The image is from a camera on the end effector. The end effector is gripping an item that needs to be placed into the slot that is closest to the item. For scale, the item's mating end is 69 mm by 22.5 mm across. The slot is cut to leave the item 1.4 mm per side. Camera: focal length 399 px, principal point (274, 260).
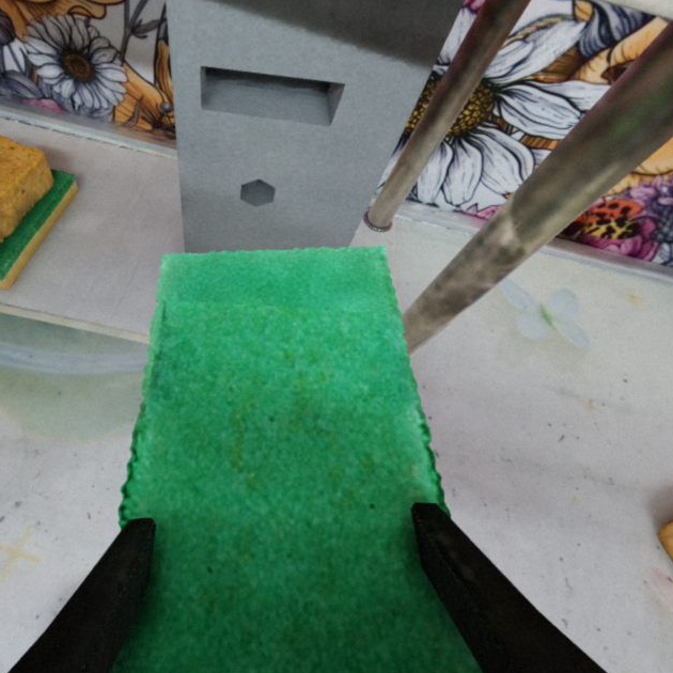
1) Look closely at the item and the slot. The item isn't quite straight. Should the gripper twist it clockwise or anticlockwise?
clockwise
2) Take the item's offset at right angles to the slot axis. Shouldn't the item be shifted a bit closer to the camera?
No
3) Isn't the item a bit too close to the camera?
Yes
